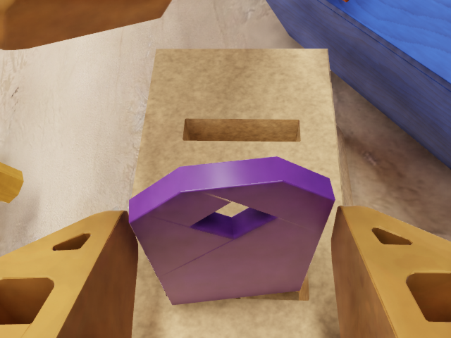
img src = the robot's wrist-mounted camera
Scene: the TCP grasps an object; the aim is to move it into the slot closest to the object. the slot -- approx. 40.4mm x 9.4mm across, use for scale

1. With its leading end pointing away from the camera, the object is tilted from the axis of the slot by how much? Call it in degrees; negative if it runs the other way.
-1.1

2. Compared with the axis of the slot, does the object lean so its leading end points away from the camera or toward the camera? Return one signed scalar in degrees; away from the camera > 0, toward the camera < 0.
-1.1

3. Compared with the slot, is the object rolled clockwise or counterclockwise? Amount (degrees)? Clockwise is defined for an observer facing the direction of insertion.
8.4 deg counterclockwise

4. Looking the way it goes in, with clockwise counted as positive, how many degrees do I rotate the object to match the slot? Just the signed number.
+8.4

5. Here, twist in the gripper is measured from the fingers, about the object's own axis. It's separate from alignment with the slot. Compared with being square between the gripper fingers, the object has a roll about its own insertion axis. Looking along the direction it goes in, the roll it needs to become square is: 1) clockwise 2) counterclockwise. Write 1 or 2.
1

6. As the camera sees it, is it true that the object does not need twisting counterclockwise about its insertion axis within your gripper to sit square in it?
Yes

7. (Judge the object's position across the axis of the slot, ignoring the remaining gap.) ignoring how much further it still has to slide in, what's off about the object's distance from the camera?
it's too close

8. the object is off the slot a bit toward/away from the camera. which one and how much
toward, 2.5 mm

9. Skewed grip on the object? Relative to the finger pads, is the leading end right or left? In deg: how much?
1.6 deg left
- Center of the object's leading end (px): (235, 289)
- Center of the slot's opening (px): (237, 281)
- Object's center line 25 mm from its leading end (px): (233, 257)
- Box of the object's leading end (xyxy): [171, 273, 300, 305]
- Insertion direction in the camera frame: [0.04, 0.51, 0.86]
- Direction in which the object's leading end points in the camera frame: [0.03, 0.52, 0.85]
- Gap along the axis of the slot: 1.4 mm
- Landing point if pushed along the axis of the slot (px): (235, 290)
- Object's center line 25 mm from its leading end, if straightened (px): (232, 259)
